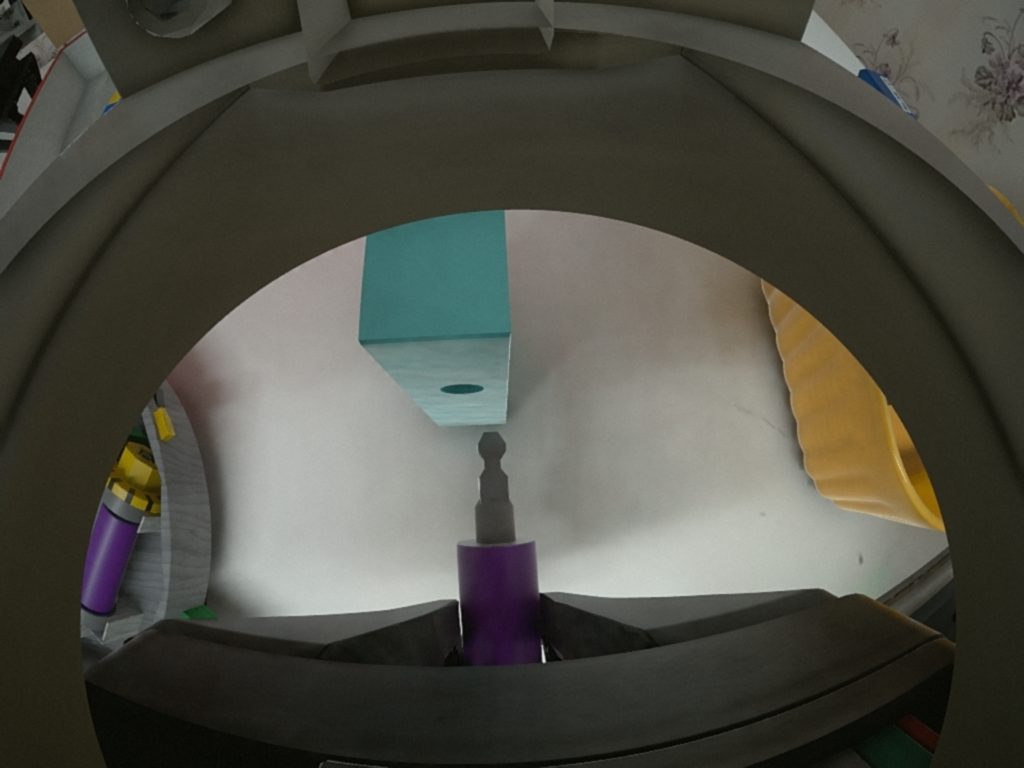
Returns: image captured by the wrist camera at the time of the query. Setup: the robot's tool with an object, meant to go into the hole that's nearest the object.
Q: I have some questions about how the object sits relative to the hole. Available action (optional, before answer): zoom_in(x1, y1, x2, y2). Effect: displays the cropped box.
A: zoom_in(310, 320, 570, 580)
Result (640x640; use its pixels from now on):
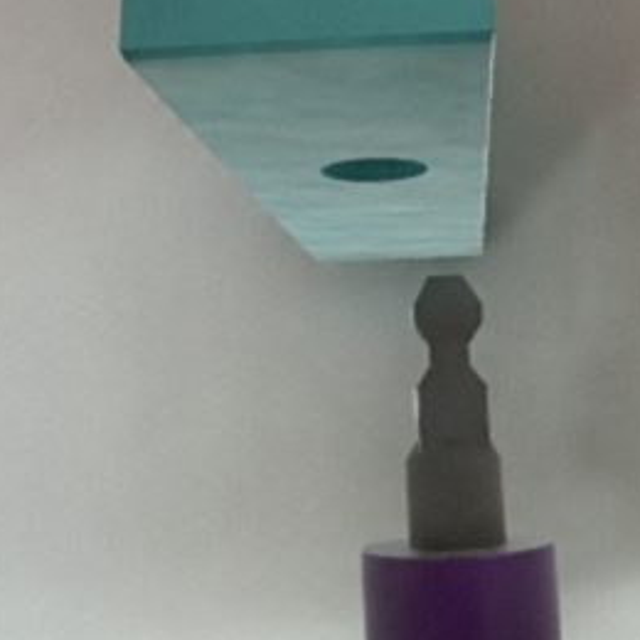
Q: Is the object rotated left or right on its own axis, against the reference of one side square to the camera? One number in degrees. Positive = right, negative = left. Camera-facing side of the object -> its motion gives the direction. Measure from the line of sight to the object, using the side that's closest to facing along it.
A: +5
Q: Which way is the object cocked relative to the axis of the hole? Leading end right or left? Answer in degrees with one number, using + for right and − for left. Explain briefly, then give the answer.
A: Leading end at [443, 275]
30 mm back along its center line: [460, 597]
If it were straight, that would be at [459, 597]
The difference has a component of 1.5 px right
At about 10.95 px/mm, that's 1.5 / 10.95 = 0.1 mm
Its tail end leans asin(0.1 / 30) = 0° that way
=> 0
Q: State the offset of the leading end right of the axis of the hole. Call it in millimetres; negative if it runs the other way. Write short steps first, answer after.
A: Leading end at [443, 275], hole at [374, 170]
Gap along the axis ≈ 11.1 mm
Pushed straight in, it lands at [439, 159]
Its miss has a component of 65.3 px right
Scale that way ≈ 10.36 px/mm
Offset = 65.3 / 10.36 = 6.3 mm
=> +6.3
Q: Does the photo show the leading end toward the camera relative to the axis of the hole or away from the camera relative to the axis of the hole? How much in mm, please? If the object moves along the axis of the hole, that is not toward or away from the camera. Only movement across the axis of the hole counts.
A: toward, 3.8 mm
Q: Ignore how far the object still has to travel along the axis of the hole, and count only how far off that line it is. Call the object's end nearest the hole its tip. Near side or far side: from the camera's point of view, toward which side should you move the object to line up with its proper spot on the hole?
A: Far side
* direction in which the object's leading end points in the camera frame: [-0.05, -0.97, 0.23]
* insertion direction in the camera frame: [-0.05, -0.97, 0.23]
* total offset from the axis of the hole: 7.4 mm
